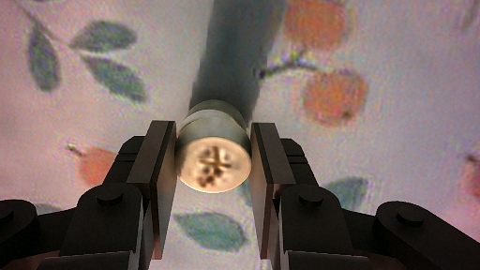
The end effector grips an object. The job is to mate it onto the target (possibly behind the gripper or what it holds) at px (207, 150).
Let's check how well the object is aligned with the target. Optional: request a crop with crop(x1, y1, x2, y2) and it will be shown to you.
crop(150, 80, 310, 240)
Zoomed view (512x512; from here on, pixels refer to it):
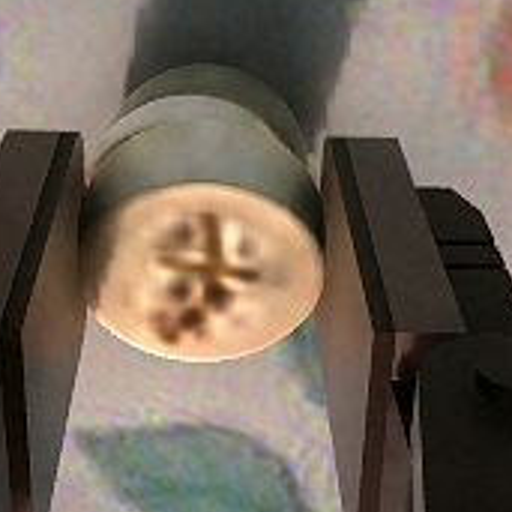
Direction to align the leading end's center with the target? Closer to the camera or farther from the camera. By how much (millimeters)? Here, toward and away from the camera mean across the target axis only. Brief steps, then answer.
Leading end at [202, 211], target at [184, 225]
Gap along the axis ≈ 7.1 mm
Pushed straight on, it lands at [209, 185]
Its miss has a component of 44.2 px closer to the camera
Scale that way ≈ 8.55 px/mm
Offset = 44.2 / 8.55 = 5.2 mm
Answer: Farther, 5.2 mm
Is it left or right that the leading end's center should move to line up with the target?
Left
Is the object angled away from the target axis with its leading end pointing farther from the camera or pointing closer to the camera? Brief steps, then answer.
Leading end at [202, 211]
10 mm back along its center line: [202, 277]
If it were straight, that would be at [192, 252]
The difference has a component of 23.6 px farther from the camera
At about 9.6 px/mm, that's 23.6 / 9.6 = 2.5 mm
Its rear end leans asin(2.5 / 10) = 14° that way, so its leading end points closer to the camera
Answer: Closer
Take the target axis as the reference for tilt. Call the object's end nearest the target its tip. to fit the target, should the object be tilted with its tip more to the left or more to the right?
right
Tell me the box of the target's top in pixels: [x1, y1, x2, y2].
[76, 122, 295, 323]
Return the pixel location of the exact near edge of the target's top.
[211, 124]
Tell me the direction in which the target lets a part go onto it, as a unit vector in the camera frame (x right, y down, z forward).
[0.03, -0.36, 0.93]
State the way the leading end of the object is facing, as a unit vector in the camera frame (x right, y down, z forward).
[-0.05, -0.60, 0.80]
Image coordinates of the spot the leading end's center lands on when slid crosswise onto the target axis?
[176, 252]
